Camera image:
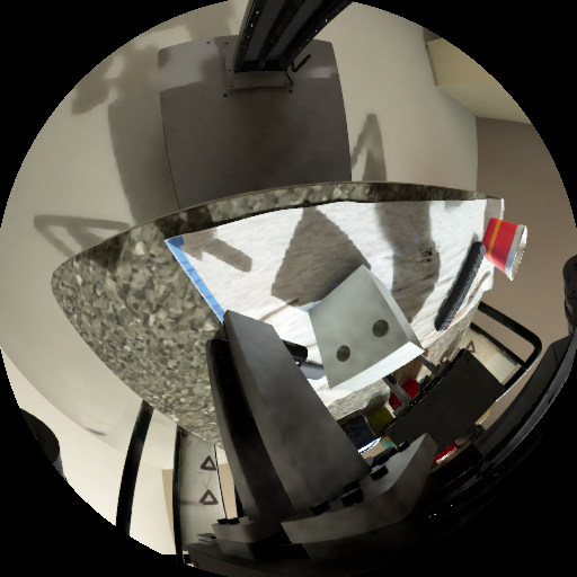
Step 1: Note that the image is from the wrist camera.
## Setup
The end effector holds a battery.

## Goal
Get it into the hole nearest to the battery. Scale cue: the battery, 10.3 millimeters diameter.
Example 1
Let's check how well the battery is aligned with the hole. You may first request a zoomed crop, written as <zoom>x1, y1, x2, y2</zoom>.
<zoom>260, 300, 380, 420</zoom>
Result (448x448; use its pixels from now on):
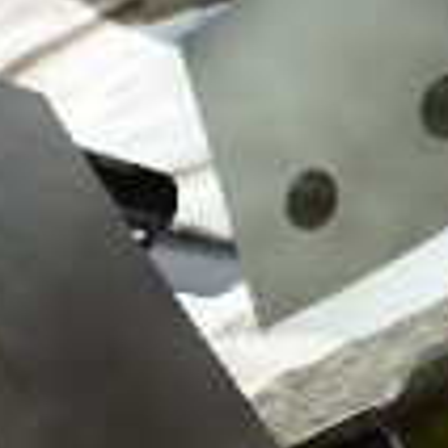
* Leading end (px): [158, 204]
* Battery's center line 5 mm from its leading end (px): [134, 198]
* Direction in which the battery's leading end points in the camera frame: [0.75, 0.40, 0.53]
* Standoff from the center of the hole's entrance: 31 mm
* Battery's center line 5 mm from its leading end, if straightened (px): [134, 198]
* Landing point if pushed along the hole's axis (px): [280, 233]
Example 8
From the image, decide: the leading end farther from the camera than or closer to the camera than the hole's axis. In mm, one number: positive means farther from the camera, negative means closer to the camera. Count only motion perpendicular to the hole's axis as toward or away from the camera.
5
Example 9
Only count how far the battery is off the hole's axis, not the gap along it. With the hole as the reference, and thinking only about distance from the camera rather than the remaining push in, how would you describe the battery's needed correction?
Closer to the camera
